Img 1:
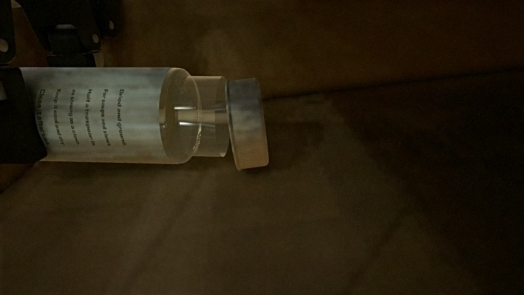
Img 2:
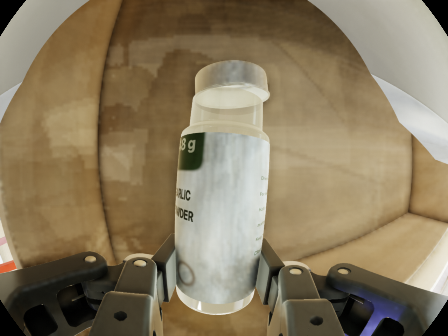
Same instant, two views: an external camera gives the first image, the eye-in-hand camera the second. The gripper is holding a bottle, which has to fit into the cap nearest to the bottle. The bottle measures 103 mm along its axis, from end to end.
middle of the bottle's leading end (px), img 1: (223, 117)
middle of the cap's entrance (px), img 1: (233, 125)
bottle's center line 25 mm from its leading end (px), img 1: (169, 116)
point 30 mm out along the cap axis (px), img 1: (166, 134)
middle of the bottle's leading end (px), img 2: (227, 103)
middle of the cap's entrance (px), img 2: (232, 98)
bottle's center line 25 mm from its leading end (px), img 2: (224, 151)
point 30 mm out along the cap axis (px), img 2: (235, 154)
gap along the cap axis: 3.8 mm
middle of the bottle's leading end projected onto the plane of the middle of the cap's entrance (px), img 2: (227, 96)
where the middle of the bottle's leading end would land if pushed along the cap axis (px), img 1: (232, 116)
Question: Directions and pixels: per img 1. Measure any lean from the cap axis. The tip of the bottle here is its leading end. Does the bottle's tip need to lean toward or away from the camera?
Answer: It needs to lean away from the camera.
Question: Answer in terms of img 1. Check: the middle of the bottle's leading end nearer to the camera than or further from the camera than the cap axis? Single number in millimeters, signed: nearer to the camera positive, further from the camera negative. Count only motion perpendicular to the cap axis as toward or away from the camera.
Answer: -1.6
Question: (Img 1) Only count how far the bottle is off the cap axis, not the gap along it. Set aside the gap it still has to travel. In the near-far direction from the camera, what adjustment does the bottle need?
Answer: Move it nearer the camera.
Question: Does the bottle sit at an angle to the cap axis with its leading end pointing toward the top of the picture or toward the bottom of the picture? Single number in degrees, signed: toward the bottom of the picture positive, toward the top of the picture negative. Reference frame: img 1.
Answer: 8
